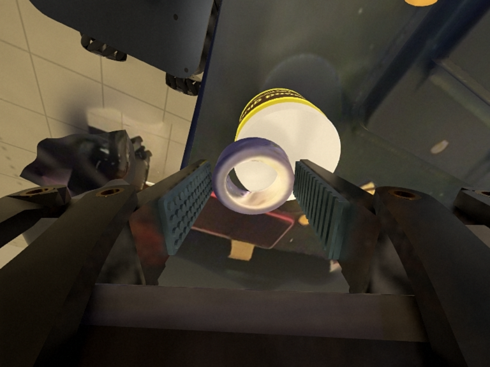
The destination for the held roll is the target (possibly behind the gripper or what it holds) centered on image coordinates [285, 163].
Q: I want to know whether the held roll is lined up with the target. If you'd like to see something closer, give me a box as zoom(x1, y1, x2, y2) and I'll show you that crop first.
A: zoom(120, 20, 380, 280)
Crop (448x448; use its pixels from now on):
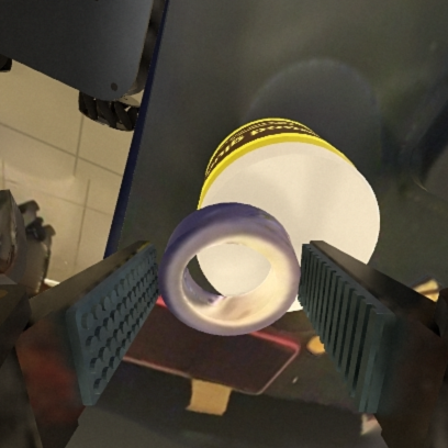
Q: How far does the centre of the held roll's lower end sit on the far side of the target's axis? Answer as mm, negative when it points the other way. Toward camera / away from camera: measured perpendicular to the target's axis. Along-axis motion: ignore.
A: 2.6
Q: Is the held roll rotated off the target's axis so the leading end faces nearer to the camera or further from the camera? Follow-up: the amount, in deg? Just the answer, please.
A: 0°
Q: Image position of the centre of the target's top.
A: [284, 246]
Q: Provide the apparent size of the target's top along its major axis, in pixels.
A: 189
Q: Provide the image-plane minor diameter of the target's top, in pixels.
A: 157
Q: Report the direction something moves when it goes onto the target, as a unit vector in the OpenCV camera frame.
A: [0.04, -0.59, 0.81]
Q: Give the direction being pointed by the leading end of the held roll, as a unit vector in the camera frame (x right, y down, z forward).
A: [0.03, -0.58, 0.82]
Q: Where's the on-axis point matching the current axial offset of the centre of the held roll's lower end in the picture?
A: [285, 249]
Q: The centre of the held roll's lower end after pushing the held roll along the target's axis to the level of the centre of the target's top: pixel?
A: [228, 260]
